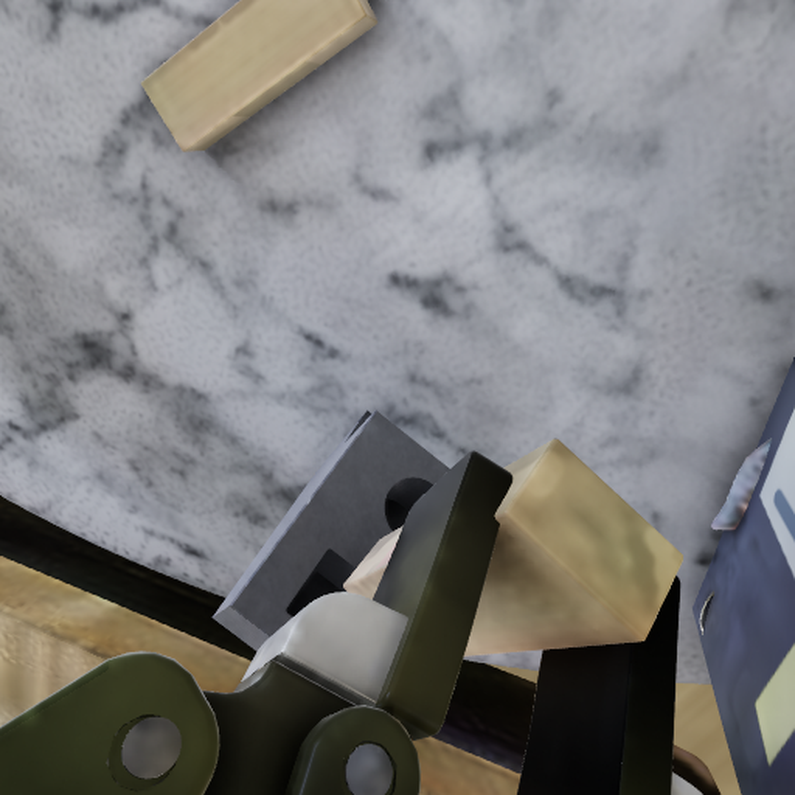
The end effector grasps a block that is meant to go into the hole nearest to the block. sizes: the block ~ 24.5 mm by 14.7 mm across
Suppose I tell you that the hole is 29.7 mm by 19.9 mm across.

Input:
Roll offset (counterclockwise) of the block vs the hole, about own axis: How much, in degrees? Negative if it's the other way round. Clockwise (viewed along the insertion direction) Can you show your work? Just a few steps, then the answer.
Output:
Across its leading end, its midline runs from (361, 561) to (439, 634)
Matched to the hole, that would run from (358, 565) to (442, 630)
So it's rolled about 5° clockwise
Final answer: -5

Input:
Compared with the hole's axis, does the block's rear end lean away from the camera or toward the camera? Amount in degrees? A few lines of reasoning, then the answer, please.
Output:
Leading end at (400, 598)
50 mm back along its center line: (509, 563)
If it were straight, that would be at (513, 563)
The difference has a component of 3.6 px toward the camera
At about 5.2 px/mm, that's 3.6 / 5.2 = 0.7 mm
Its rear end leans asin(0.7 / 50) = 1° that way, so its leading end points away from the camera
Final answer: toward, 1°

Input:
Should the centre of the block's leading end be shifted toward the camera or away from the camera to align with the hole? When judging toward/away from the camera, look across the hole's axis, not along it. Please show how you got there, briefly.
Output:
Leading end at (400, 598), hole at (352, 612)
Gap along the axis ≈ 27.1 mm
Pushed straight in, it lands at (362, 609)
Its miss has a component of 10.6 px away from the camera
Scale that way ≈ 3.64 px/mm
Offset = 10.6 / 3.64 = 2.9 mm
Final answer: toward

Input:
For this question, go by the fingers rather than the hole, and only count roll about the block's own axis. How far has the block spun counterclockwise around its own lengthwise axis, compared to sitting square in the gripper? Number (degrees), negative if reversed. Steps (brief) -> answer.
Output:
Across its leading end, its midline runs from (361, 561) to (439, 634)
Square in the fingers, that would run from (355, 571) to (445, 624)
So it's rolled about 12° clockwise
Final answer: -12
